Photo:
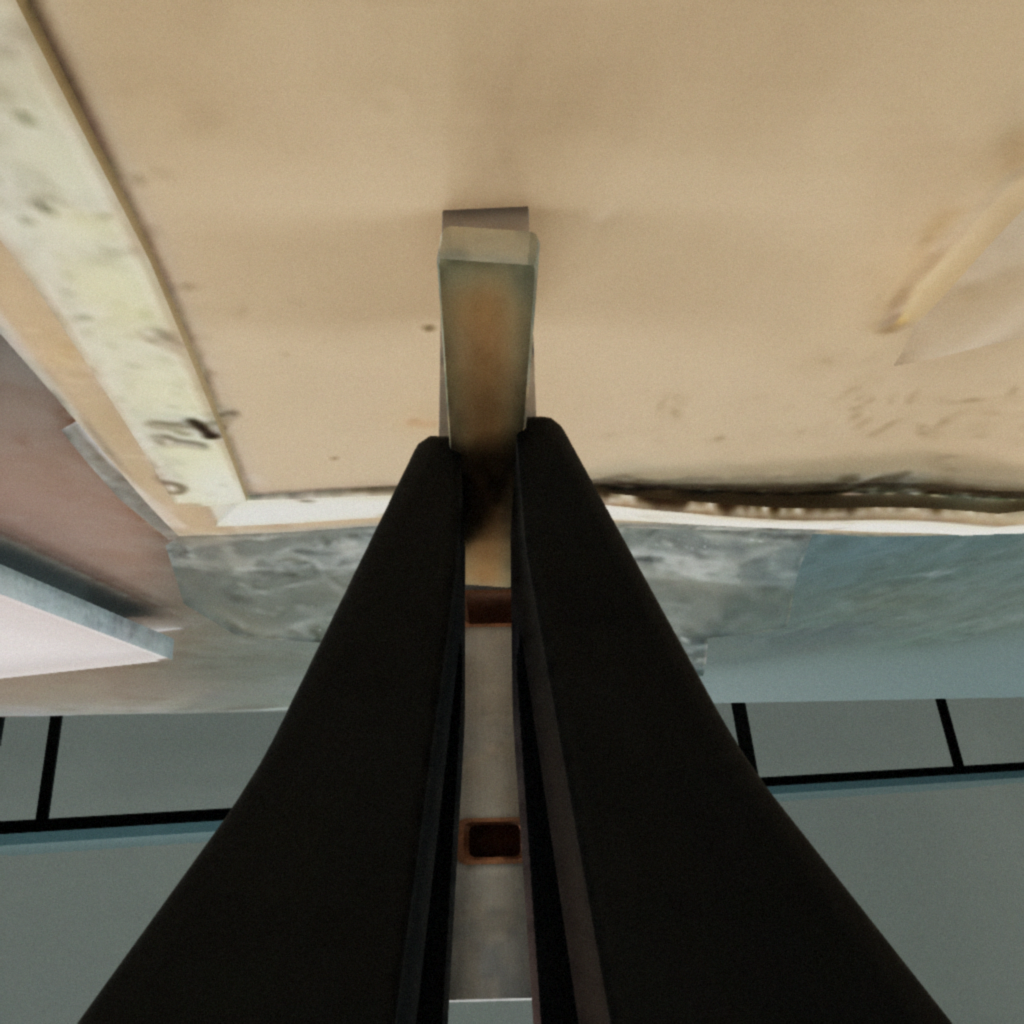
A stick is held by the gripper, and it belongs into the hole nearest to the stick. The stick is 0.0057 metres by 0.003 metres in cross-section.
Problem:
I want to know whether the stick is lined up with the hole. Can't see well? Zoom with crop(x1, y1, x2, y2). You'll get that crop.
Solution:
crop(310, 390, 600, 680)
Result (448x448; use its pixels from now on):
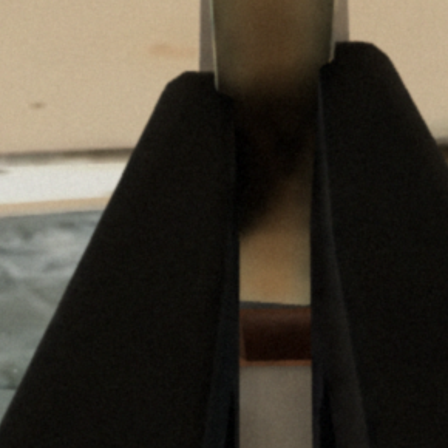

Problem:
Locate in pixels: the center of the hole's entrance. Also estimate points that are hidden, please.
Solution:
(279, 337)

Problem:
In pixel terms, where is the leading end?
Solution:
(273, 285)

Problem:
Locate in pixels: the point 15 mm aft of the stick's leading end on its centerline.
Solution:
(274, 173)

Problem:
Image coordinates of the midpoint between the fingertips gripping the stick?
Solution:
(273, 132)

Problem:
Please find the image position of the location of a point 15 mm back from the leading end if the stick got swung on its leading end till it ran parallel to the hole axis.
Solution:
(269, 202)

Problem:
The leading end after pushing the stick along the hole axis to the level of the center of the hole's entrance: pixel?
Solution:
(275, 334)

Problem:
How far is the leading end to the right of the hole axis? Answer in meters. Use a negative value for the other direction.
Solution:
0.000

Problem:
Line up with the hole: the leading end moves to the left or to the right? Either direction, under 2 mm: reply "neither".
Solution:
neither

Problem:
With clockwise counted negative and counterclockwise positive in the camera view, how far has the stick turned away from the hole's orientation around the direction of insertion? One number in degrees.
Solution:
-5°

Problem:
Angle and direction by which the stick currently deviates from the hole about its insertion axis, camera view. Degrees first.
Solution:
5° clockwise

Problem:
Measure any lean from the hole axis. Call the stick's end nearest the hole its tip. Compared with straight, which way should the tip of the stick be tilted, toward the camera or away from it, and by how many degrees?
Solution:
Away from the camera, 7°

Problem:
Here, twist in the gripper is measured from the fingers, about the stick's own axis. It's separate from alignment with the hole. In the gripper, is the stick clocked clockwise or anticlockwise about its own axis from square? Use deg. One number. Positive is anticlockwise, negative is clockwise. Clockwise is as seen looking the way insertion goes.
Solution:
-5

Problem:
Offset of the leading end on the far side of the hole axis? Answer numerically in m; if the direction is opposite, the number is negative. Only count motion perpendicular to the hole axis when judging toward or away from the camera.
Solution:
0.000

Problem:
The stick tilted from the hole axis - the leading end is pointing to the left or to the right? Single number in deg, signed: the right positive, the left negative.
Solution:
-1

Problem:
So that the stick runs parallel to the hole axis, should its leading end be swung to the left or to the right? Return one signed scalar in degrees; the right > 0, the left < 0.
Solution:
1
